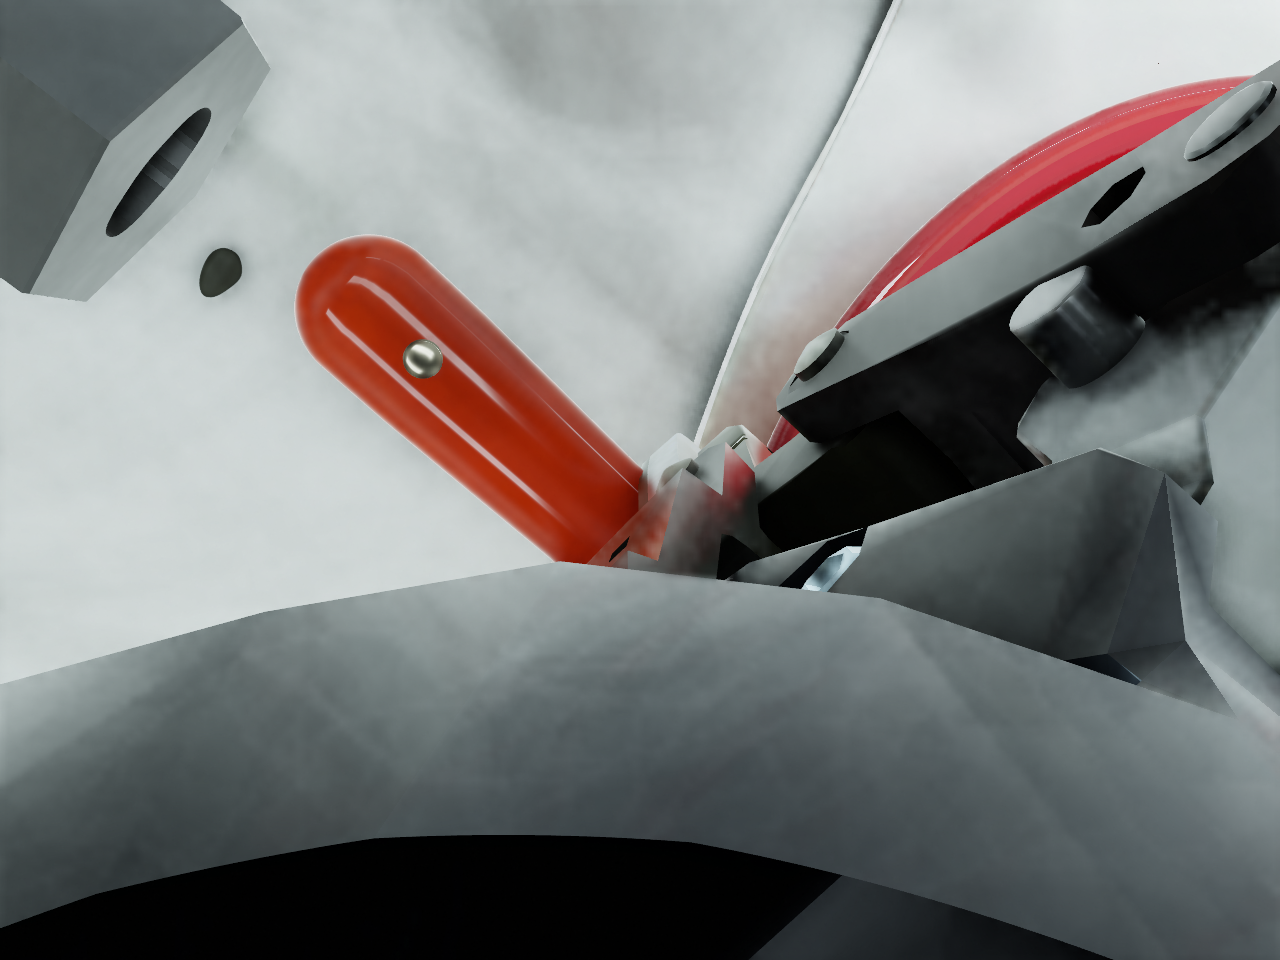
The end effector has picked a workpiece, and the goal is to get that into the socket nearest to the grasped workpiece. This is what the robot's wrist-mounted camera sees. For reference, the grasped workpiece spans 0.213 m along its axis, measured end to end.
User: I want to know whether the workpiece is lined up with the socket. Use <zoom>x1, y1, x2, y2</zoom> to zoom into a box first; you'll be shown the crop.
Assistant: <zoom>0, 0, 760, 760</zoom>
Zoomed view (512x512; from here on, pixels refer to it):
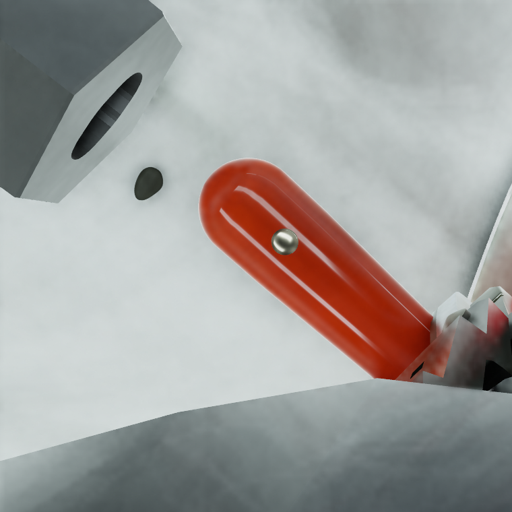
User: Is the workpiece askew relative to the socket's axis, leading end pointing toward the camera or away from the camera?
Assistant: Toward
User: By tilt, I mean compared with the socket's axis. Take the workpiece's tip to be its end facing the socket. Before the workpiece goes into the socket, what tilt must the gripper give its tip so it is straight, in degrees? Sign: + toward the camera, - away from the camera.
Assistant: -5.5°
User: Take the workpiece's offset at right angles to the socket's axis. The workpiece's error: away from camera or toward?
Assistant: Toward the camera.
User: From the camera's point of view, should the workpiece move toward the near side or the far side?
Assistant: Toward the far side.
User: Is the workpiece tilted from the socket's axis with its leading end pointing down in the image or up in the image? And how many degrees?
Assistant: Up, 4.3°
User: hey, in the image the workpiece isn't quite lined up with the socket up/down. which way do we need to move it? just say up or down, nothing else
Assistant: down
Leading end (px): [211, 173]
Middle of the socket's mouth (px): [107, 116]
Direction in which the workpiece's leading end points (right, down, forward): [-0.70, -0.65, -0.28]
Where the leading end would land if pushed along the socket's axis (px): [116, 99]
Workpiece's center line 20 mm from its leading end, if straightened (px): [304, 246]
